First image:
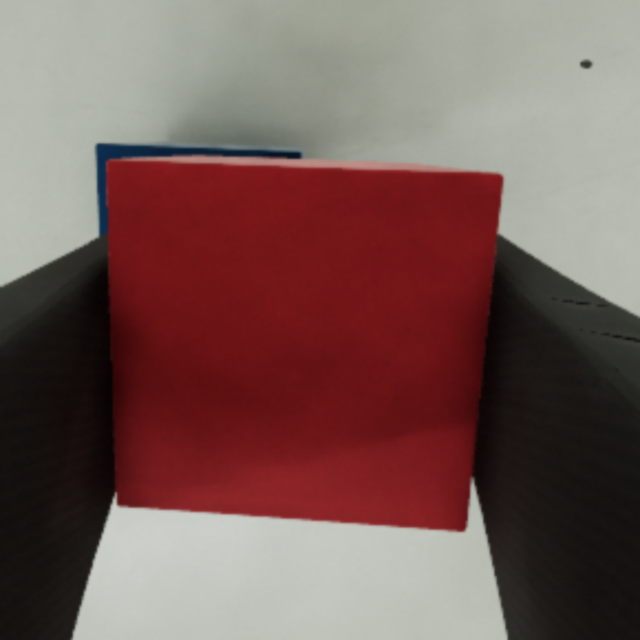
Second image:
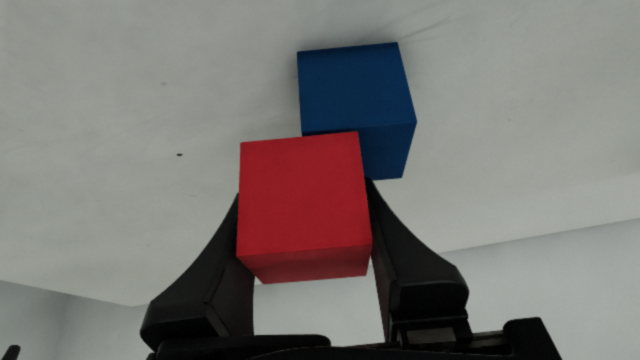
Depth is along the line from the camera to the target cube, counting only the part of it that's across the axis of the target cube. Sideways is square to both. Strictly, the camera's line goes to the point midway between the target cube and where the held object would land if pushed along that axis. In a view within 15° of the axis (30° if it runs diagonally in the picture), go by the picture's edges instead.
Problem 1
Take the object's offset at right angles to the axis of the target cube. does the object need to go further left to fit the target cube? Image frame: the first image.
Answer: yes
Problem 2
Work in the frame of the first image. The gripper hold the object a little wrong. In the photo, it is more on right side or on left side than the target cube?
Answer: Right side
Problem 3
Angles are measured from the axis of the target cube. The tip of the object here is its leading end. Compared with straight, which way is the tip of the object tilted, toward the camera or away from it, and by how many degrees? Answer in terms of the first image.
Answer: Away from the camera, 2°
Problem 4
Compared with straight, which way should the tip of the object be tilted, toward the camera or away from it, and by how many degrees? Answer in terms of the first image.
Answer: Toward the camera, 2°
